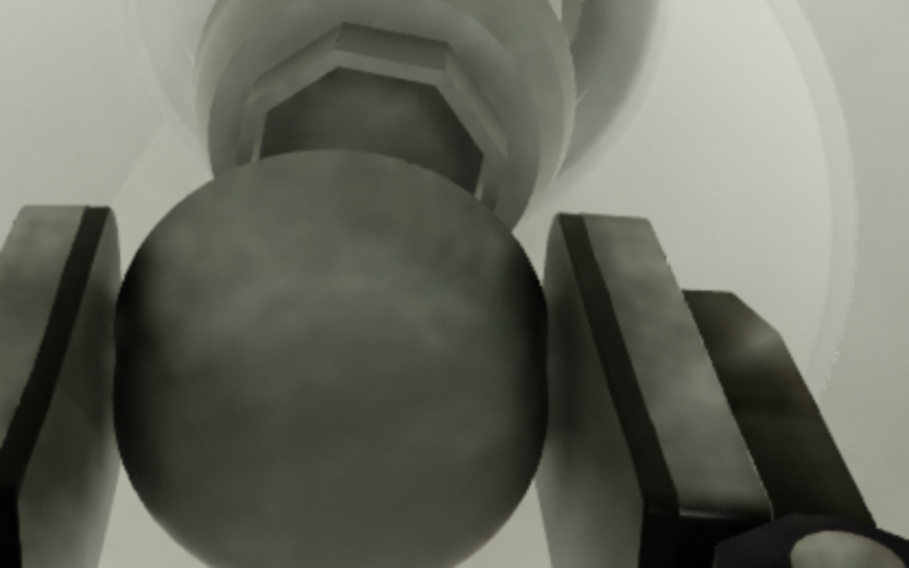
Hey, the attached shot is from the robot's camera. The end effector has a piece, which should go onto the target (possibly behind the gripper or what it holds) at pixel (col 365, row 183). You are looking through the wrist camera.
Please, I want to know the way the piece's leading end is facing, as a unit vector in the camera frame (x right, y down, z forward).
[0.03, -0.40, 0.92]
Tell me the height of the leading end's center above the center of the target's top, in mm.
30.5
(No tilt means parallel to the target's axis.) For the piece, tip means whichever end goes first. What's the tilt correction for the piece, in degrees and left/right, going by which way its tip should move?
5° right
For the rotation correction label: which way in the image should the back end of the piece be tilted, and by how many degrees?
Left, 5°
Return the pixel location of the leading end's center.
(330, 349)
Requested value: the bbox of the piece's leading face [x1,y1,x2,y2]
[113, 150, 550, 528]
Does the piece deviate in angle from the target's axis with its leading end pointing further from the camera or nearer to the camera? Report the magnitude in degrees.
1 deg nearer
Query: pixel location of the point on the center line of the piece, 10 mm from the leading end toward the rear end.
(329, 428)
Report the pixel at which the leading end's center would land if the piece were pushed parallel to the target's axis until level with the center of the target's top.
(363, 184)
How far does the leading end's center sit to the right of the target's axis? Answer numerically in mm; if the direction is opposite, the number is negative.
-0.1
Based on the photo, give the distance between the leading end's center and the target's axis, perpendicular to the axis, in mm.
0.1
